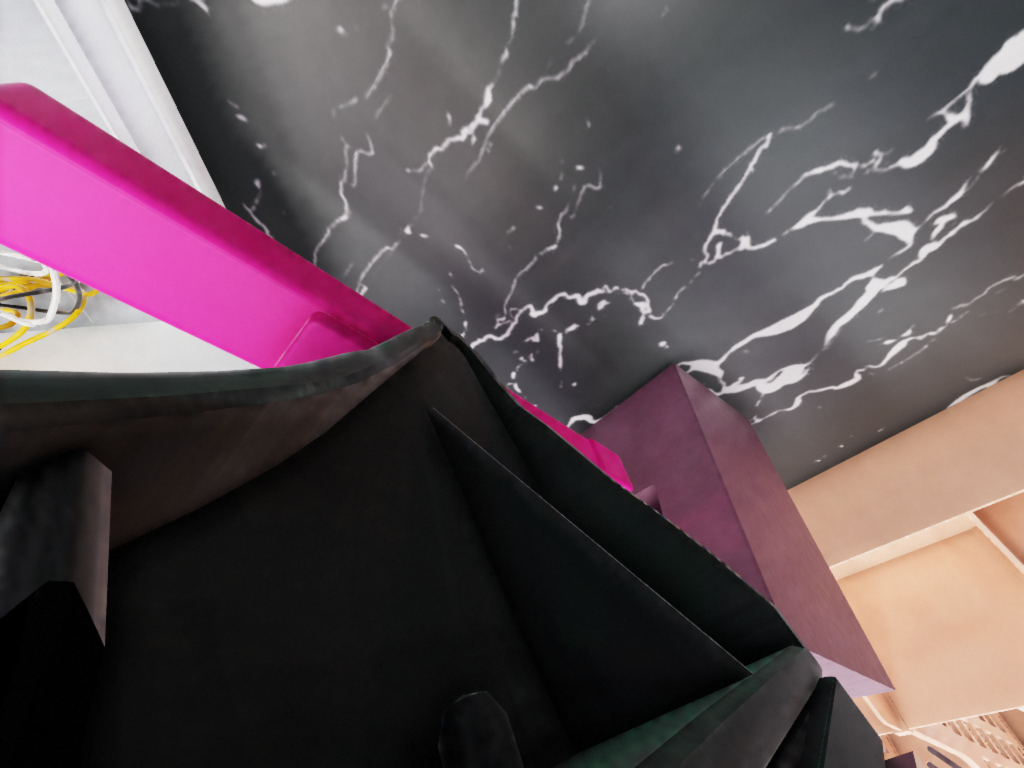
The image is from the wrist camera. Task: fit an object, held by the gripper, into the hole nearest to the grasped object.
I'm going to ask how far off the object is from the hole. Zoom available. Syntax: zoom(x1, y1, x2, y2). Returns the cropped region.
zoom(520, 420, 730, 630)
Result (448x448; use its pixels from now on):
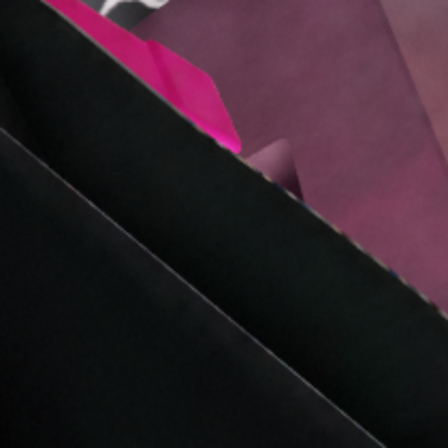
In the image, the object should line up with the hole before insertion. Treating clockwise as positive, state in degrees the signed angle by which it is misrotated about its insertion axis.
-9°
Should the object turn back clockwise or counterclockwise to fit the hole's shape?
clockwise
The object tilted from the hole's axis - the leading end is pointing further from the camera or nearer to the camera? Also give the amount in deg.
Further, 9°
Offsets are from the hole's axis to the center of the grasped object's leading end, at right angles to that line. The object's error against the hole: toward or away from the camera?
Toward
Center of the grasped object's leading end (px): [169, 153]
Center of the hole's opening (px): [232, 221]
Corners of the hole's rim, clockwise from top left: [165, 206], [286, 134], [314, 240], [178, 308]
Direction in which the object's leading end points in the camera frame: [0.72, 0.47, 0.51]
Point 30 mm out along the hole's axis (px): [96, 151]
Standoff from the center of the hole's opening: 19.1 mm
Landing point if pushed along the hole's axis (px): [253, 198]
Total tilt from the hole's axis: 9°
